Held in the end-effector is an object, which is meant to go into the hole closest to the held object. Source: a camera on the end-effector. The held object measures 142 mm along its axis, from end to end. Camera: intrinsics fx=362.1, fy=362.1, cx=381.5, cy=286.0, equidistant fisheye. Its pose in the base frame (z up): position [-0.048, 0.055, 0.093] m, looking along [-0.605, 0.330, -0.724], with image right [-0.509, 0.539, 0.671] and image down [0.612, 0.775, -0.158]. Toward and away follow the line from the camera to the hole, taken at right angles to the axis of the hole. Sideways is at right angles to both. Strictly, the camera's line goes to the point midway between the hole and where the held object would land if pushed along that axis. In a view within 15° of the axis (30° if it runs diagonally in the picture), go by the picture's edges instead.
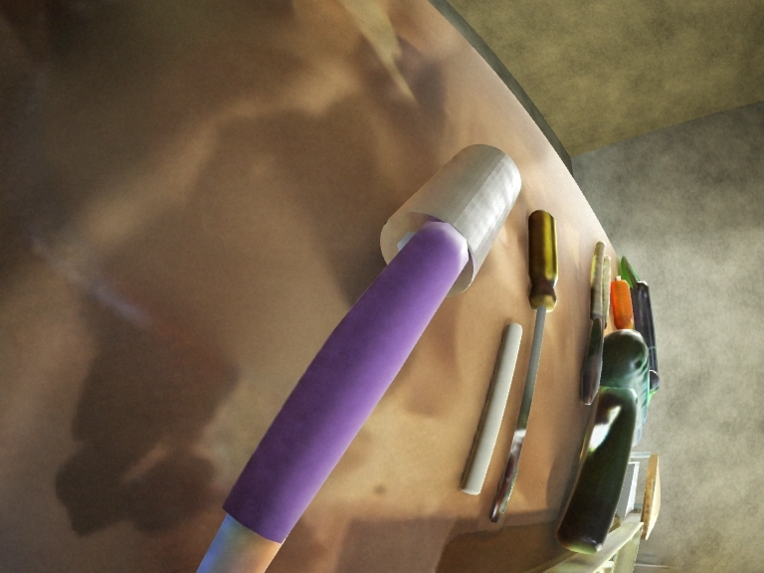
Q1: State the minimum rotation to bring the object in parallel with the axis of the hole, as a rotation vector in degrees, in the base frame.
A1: [0, 0, 0]

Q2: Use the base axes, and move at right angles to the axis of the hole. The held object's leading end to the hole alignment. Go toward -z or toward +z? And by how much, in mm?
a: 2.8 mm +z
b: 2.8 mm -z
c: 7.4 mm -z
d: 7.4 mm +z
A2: c

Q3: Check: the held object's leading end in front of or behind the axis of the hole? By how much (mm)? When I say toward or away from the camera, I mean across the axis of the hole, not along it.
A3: 7.6 mm in front

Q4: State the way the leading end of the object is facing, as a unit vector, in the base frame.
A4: [-1.00, 0.00, -0.01]

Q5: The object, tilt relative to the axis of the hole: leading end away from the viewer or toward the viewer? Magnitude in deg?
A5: 0.3 degrees away

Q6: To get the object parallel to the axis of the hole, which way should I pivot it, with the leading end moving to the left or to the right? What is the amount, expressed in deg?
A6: 0.3 degrees right

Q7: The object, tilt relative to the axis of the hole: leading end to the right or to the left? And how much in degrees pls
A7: 0.3 degrees left

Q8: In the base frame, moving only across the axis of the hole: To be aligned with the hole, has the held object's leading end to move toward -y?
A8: No
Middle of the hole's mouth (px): (424, 257)
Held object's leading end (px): (441, 246)
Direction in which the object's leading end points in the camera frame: [0.50, -0.61, 0.61]
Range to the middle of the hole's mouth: 8.5 cm
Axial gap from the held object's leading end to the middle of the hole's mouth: 1.7 mm
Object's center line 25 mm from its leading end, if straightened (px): (382, 325)
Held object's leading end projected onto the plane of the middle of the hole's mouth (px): (444, 242)
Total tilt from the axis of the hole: 0.5 degrees
